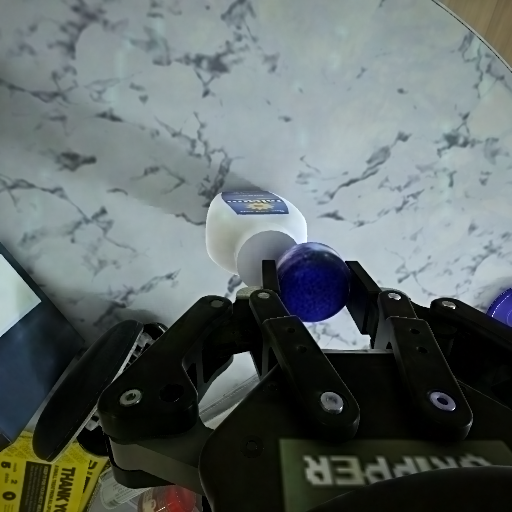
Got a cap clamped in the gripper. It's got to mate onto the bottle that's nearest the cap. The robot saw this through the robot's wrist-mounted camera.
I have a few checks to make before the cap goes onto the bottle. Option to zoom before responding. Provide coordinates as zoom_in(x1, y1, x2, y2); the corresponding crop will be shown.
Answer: zoom_in(190, 180, 430, 420)
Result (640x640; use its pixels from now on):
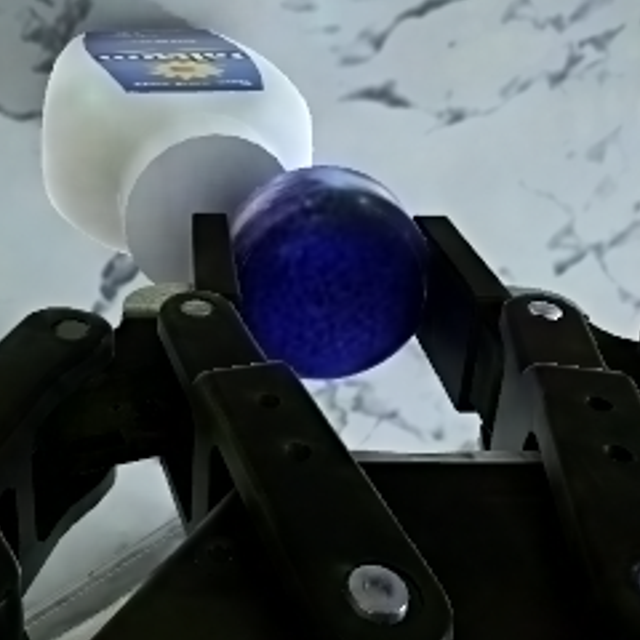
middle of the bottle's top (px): (212, 219)
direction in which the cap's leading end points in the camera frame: [-0.02, -0.36, 0.93]
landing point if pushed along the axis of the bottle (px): (304, 243)
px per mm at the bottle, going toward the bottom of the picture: 4.6
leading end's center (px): (315, 257)
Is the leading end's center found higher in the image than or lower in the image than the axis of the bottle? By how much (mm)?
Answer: 6.3 mm lower
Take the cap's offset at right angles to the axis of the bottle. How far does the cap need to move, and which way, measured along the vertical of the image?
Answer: 6.3 mm toward the top
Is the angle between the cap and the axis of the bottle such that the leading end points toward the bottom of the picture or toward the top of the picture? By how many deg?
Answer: 2 degrees up
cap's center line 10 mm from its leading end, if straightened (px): (330, 278)
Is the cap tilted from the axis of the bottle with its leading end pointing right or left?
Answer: right
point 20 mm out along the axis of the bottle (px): (230, 256)
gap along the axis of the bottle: 7.9 mm
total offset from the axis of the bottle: 20.9 mm
